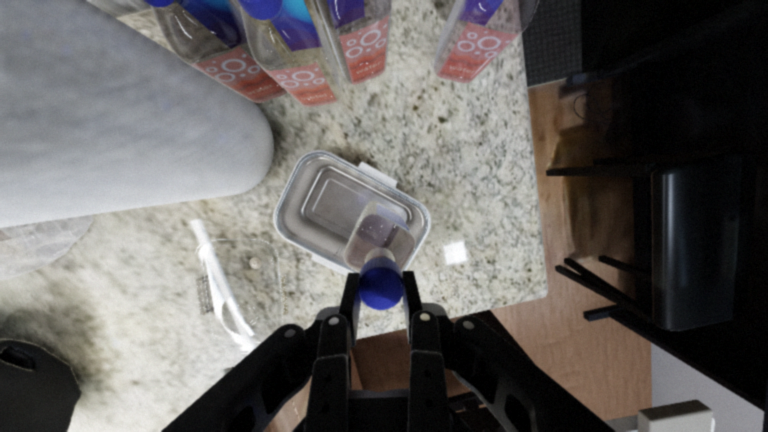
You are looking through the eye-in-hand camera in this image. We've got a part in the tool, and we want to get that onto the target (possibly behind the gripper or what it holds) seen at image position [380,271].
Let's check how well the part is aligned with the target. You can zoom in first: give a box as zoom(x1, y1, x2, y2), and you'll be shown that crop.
zoom(320, 230, 420, 330)
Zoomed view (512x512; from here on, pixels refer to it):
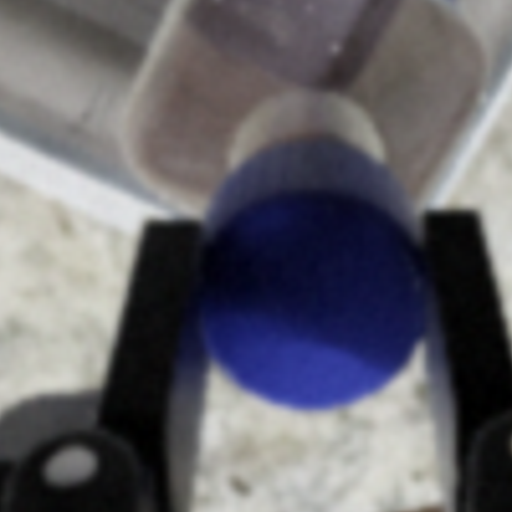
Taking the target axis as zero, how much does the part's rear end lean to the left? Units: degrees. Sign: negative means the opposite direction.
+1
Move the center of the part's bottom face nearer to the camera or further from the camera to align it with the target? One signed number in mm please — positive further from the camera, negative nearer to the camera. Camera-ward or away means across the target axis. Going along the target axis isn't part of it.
+2.1
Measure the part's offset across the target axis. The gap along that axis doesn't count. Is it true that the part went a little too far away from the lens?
No
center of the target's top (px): (308, 211)
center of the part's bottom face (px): (311, 246)
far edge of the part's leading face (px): (315, 349)
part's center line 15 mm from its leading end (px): (312, 299)
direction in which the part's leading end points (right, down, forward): [-0.02, -0.18, 0.98]
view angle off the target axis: 24°
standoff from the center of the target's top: 15.9 mm
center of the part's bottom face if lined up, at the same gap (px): (310, 260)
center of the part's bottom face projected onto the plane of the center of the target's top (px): (310, 199)
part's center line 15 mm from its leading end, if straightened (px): (313, 299)
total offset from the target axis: 2.1 mm
